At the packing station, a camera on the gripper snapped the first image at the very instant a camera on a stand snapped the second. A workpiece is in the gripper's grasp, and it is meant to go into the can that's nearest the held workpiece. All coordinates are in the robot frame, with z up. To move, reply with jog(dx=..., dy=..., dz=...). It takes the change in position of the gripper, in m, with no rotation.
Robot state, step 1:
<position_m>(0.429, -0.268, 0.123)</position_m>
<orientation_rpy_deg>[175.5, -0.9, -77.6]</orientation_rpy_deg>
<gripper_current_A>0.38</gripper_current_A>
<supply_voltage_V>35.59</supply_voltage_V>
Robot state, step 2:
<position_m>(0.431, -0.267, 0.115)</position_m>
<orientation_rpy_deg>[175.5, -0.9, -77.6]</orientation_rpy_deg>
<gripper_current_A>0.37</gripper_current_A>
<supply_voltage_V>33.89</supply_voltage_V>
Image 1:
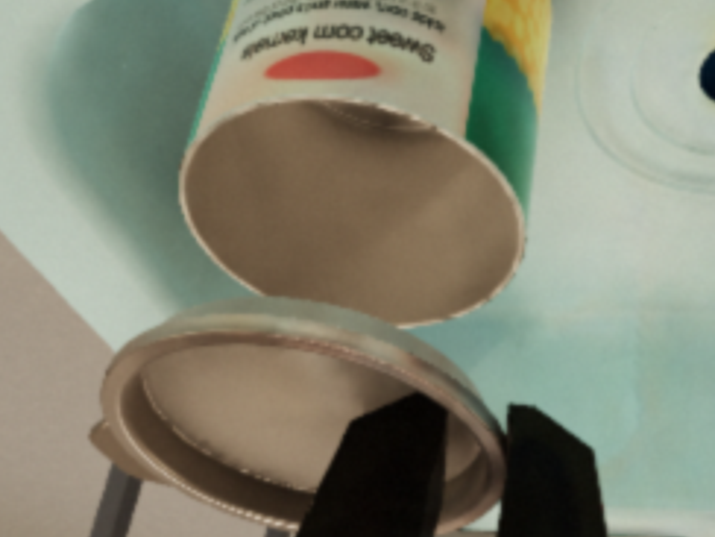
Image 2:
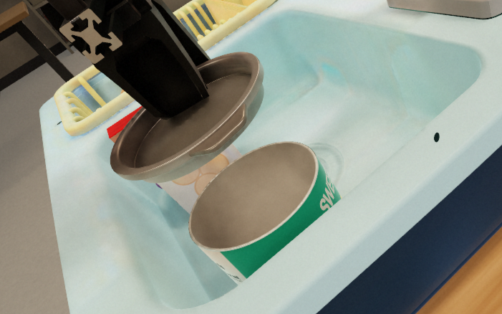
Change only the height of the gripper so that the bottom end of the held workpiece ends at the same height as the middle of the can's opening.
jog(dx=0.000, dy=0.000, dz=-0.035)
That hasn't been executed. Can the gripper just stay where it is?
jog(dx=0.000, dy=0.000, dz=0.000)
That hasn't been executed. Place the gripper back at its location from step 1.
jog(dx=-0.002, dy=-0.001, dz=0.008)
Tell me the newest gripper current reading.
0.37 A
